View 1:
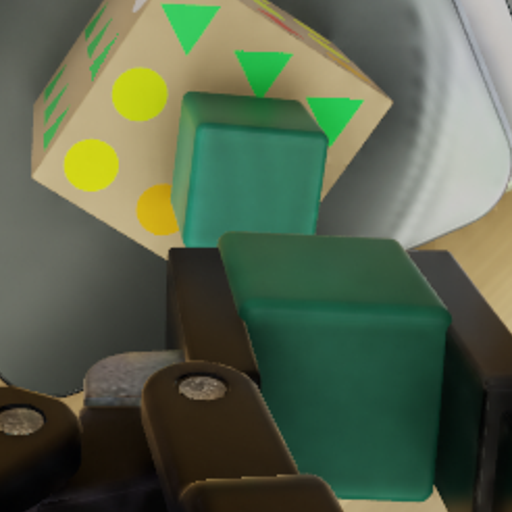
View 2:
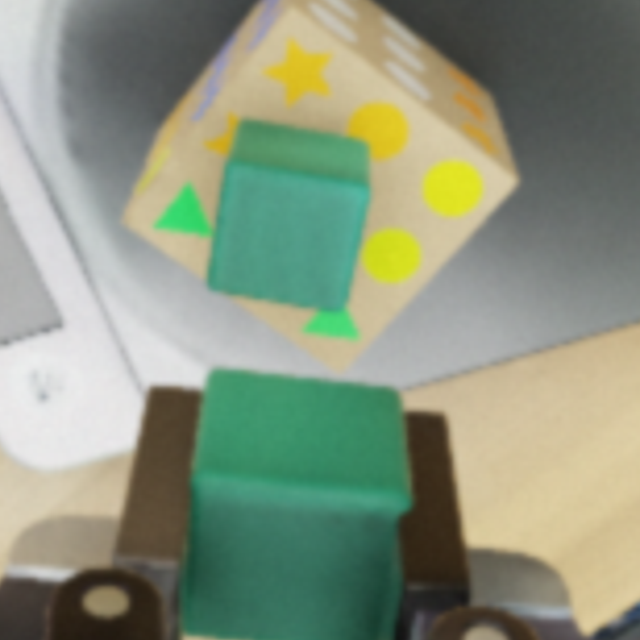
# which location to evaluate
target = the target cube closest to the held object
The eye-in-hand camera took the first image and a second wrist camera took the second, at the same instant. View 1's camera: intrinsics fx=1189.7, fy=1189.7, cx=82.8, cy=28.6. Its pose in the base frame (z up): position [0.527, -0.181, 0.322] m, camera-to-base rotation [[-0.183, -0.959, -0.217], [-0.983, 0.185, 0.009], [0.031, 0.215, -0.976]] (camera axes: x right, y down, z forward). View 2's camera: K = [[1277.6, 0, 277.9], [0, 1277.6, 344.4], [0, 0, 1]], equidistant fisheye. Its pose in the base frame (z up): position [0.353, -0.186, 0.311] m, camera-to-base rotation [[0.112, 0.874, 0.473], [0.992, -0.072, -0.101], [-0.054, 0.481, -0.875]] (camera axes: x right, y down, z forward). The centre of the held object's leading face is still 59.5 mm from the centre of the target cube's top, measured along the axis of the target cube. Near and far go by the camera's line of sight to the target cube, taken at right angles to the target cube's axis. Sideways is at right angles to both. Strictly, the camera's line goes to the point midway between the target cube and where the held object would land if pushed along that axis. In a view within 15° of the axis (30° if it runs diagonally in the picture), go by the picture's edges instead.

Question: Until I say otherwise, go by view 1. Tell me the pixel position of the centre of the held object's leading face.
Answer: (301,316)
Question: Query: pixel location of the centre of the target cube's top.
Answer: (256,194)
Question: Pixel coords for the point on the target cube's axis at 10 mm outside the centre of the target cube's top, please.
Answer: (266,213)
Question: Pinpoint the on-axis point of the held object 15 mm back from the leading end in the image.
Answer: (322,366)
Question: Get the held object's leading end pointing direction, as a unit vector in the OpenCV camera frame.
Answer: [0.00, -0.19, 0.98]
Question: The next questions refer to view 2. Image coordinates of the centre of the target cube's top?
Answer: (286,241)
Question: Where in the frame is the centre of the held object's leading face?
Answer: (293,452)
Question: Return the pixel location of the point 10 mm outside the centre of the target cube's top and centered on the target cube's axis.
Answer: (283,266)
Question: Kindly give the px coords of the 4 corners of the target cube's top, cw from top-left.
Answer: (226,162), (372,188), (344,317), (204,293)
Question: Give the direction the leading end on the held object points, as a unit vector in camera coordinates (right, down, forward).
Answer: [0.03, -0.50, 0.86]
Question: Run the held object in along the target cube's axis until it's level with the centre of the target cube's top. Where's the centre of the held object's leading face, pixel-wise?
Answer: (308,263)
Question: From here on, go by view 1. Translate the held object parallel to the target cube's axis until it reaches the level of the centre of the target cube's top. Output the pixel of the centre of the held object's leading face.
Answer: (235,175)
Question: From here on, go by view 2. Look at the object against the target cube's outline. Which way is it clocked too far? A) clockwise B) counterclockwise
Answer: B
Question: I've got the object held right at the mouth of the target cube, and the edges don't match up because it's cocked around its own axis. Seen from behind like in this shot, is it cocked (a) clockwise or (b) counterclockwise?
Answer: b
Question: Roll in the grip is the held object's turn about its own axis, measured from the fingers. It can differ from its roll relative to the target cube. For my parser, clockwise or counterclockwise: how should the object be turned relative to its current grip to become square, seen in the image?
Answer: counterclockwise
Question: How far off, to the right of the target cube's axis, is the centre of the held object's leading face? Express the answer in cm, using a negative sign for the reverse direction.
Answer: 0.4
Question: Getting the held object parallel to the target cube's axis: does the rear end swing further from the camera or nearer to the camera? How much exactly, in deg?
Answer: 1° nearer
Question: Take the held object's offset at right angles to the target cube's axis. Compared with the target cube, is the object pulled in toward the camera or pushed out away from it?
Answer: Pushed out
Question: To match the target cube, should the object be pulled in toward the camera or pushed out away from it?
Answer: Pulled in
